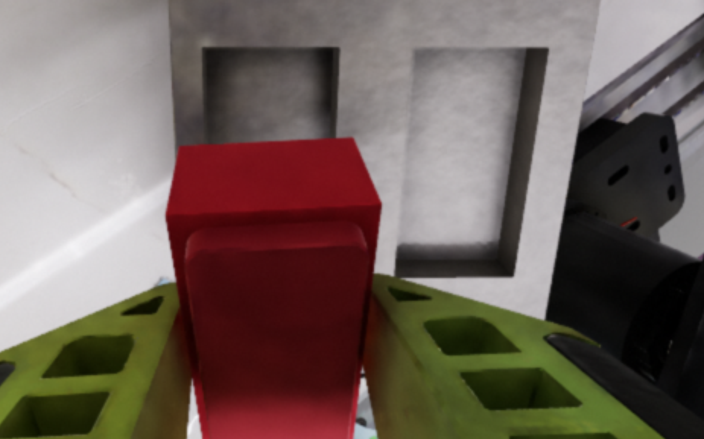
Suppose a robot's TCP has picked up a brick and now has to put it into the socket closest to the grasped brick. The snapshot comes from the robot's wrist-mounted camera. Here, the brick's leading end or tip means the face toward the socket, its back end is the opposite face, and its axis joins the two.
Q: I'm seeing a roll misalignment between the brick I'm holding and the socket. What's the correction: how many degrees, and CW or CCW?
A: 2° CW
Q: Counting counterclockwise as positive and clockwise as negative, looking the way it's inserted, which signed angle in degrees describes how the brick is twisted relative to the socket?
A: 2°
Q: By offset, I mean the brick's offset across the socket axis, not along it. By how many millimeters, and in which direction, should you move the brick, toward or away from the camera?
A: 9.8 mm toward the camera
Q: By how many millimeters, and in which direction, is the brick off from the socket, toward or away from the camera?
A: 9.8 mm away from the camera
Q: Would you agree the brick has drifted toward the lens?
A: No
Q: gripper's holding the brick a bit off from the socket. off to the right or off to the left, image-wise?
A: to the left
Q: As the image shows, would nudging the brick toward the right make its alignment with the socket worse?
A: No
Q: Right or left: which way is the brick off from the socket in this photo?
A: It's off to the left.
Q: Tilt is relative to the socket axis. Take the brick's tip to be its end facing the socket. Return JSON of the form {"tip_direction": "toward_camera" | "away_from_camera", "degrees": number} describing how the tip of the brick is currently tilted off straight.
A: {"tip_direction": "toward_camera", "degrees": 15}
